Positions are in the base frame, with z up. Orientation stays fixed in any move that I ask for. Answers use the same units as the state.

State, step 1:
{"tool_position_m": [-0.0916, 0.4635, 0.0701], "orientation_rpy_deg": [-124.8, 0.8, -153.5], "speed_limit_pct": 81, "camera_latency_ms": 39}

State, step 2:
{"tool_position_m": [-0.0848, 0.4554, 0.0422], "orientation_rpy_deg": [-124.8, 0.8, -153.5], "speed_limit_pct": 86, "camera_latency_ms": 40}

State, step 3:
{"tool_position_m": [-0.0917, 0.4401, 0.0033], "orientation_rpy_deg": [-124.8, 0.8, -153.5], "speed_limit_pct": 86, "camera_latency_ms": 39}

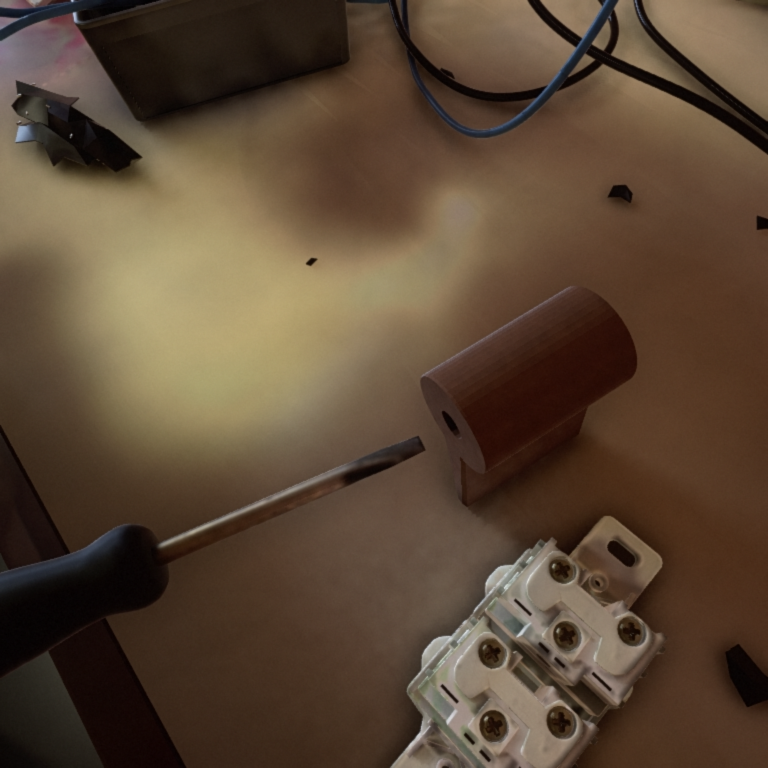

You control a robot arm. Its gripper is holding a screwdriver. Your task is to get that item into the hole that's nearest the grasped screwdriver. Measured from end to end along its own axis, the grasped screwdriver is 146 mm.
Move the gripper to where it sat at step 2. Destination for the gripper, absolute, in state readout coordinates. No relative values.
[-0.0848, 0.4554, 0.0422]
